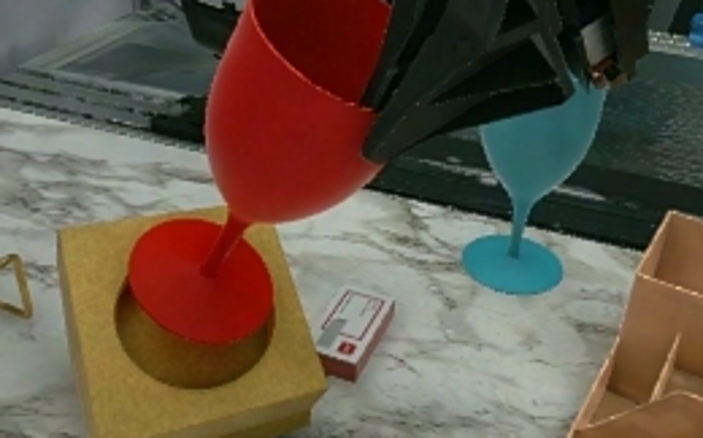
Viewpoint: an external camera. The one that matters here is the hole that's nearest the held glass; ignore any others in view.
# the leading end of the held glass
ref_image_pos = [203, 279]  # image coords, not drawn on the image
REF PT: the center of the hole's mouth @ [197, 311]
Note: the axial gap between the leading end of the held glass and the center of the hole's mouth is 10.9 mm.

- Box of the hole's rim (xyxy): [114, 241, 275, 389]
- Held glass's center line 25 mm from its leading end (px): [220, 250]
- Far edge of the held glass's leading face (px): [222, 227]
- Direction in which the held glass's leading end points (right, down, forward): [-0.49, 0.66, 0.57]
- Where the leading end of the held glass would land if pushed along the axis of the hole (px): [199, 288]
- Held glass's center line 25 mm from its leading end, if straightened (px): [211, 256]
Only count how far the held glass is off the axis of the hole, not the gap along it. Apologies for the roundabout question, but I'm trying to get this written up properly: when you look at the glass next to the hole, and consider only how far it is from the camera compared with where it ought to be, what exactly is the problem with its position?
It's too far from the camera
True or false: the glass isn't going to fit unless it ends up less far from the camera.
True
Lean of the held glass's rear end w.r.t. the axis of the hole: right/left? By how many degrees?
6 degrees right
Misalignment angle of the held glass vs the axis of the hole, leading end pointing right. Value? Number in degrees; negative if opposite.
-6
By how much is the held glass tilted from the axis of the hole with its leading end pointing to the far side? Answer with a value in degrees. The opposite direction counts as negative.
-12
